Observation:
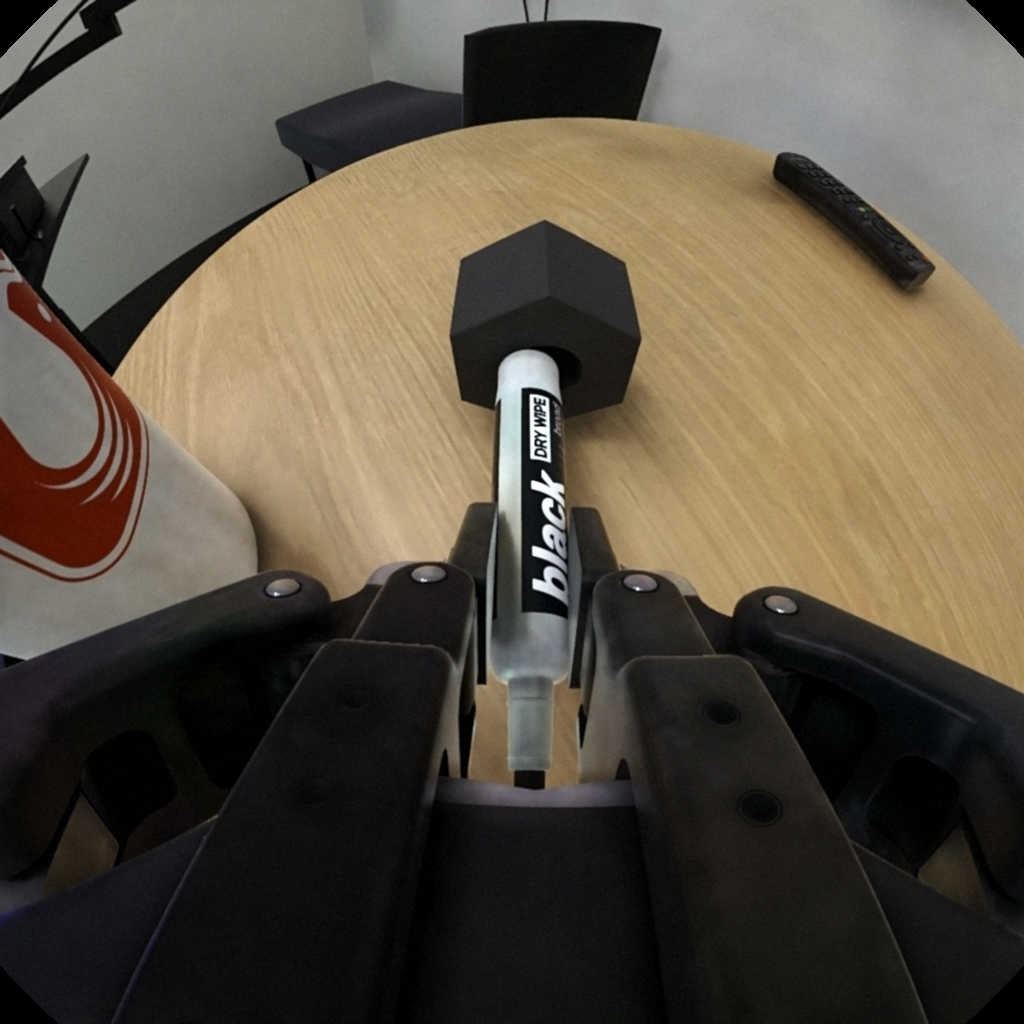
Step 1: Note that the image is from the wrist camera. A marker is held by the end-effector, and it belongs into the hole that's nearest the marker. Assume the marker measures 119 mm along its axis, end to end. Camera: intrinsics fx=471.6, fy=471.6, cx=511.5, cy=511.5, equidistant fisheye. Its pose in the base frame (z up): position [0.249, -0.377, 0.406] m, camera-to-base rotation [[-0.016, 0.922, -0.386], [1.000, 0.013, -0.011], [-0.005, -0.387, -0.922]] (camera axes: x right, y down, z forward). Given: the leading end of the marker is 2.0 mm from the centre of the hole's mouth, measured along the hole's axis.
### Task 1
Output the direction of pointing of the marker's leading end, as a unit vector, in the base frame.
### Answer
[-0.98, 0.00, -0.20]

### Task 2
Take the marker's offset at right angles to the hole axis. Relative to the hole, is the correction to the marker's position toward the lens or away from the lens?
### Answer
Away from the lens

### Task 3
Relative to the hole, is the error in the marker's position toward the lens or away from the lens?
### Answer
Toward the lens

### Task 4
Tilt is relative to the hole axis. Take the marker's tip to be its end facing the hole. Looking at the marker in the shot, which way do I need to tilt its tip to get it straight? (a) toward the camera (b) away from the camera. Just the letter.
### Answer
a

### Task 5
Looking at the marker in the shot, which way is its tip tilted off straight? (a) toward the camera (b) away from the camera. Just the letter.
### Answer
b

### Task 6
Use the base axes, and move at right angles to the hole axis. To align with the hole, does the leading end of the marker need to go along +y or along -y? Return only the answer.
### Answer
+y

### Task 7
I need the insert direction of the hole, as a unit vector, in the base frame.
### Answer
[-1.00, 0.00, 0.00]

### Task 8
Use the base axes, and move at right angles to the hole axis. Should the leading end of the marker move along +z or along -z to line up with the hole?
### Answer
-z

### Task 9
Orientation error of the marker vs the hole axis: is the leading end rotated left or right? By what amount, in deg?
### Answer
1° left

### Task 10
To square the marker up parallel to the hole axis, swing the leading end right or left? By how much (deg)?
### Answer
1° right

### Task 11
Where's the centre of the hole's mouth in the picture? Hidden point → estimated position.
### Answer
[544, 371]

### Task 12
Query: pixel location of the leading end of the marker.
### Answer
[528, 372]

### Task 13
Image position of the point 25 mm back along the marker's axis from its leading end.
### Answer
[528, 429]

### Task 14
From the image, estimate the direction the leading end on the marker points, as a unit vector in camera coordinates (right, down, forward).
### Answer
[0.02, -0.82, 0.57]

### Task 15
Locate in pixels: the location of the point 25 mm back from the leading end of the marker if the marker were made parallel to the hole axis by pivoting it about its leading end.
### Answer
[528, 440]

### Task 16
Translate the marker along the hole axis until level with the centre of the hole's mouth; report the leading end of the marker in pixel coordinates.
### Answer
[528, 367]

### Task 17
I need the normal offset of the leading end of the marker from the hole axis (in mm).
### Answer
5.4
